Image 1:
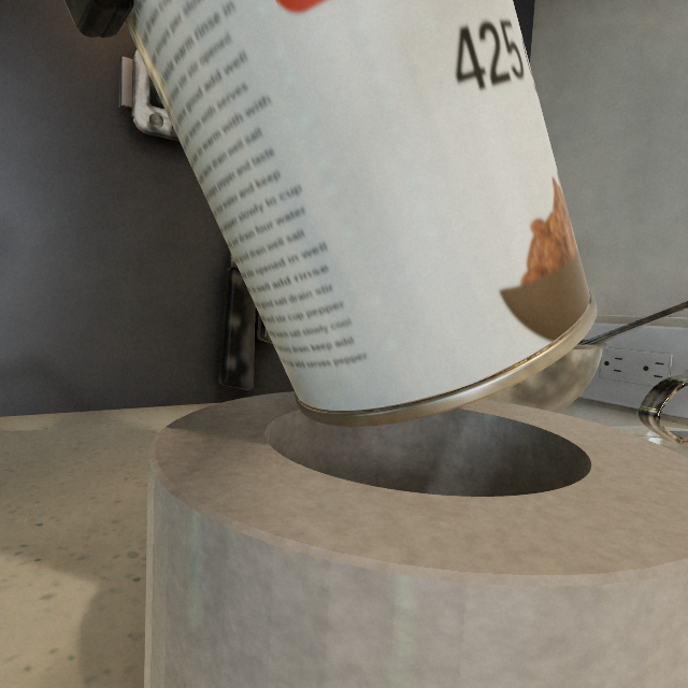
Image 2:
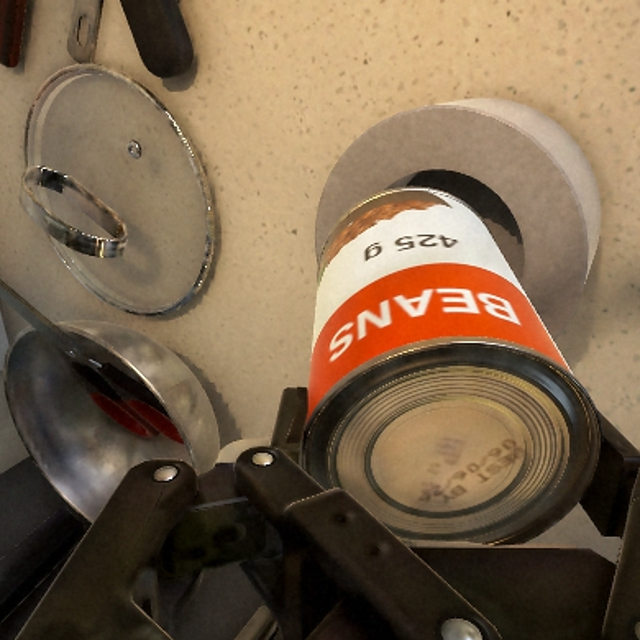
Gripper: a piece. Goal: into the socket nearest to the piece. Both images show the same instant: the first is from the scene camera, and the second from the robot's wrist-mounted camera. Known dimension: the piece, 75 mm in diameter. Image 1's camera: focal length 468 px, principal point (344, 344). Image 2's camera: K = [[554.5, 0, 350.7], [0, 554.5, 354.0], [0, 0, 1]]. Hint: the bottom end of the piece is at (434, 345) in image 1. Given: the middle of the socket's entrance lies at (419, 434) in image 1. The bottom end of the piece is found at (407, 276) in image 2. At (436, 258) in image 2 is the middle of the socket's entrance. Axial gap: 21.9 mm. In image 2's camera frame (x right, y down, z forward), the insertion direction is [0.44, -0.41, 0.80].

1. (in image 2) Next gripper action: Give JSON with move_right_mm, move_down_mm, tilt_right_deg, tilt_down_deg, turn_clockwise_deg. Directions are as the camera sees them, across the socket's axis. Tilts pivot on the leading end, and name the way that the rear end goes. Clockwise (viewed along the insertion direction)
{"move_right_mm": 5.4, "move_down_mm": -2.1, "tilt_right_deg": -26, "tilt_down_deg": -6, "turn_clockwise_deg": 0}
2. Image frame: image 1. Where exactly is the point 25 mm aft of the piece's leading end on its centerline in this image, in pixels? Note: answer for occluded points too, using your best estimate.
(400, 253)
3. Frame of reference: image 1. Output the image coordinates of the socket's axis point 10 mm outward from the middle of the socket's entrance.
(422, 394)
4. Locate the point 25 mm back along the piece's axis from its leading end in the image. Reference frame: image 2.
(413, 304)
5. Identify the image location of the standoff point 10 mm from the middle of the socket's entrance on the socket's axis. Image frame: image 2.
(429, 264)
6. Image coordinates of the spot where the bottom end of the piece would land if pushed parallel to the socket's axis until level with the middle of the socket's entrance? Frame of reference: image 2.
(424, 261)
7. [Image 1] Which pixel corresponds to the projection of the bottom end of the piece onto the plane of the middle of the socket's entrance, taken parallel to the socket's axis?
(428, 429)
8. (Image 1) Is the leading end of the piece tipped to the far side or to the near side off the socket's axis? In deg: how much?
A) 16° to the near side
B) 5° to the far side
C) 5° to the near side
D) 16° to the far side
D
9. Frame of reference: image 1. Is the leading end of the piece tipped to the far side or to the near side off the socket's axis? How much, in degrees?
16° to the far side
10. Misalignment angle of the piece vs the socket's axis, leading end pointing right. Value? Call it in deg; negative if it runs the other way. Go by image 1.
+22
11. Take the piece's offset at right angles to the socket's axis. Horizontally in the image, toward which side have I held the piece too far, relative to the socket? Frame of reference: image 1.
The right.
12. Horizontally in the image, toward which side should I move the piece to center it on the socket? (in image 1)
The left.
